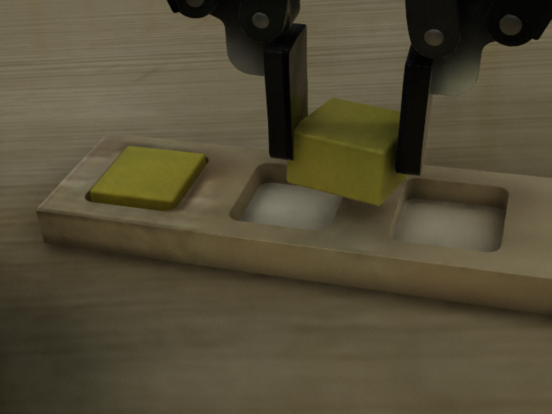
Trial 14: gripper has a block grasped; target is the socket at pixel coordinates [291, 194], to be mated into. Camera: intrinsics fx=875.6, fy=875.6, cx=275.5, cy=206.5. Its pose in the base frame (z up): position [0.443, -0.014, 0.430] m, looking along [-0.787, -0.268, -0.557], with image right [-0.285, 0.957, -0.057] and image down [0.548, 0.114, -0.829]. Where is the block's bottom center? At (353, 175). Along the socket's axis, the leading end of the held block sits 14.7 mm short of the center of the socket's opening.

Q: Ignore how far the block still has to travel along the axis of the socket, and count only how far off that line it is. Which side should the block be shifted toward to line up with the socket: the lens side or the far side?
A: the far side

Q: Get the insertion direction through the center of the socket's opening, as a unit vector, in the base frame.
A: [0.00, 0.00, -1.00]

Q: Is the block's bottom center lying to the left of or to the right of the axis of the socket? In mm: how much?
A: 20 mm right

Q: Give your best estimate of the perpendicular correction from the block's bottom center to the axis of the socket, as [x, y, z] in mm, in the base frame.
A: [-7.7, -22.3, 0.0]

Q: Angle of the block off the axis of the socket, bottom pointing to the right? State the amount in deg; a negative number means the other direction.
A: -4

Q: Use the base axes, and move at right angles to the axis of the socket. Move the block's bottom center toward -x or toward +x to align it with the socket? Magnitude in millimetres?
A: 8 mm -x

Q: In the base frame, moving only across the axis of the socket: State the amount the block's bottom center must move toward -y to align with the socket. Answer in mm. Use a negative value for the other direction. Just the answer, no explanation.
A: 22

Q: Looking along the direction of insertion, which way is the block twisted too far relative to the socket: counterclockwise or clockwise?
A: clockwise

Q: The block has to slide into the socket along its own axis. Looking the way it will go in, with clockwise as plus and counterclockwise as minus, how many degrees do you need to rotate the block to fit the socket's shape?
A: -12°

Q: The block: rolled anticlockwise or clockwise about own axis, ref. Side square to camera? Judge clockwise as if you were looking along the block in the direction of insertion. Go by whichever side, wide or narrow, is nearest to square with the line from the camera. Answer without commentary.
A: clockwise

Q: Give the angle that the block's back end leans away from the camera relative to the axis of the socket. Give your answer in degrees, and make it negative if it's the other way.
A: 5

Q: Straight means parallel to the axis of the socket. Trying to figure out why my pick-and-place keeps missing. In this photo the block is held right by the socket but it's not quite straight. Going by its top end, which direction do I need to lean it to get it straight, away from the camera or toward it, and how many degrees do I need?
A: Toward the camera, 5°

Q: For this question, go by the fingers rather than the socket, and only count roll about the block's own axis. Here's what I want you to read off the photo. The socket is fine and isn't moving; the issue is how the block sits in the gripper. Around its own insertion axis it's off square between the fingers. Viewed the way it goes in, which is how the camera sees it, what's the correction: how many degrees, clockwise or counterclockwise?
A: 14 degrees counterclockwise
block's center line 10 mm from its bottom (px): (354, 145)
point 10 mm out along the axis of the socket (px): (290, 168)
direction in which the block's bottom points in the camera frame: [-0.01, 0.88, 0.48]
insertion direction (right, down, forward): [0.06, 0.83, 0.56]
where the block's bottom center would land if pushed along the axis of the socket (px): (353, 214)
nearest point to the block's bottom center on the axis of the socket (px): (289, 155)
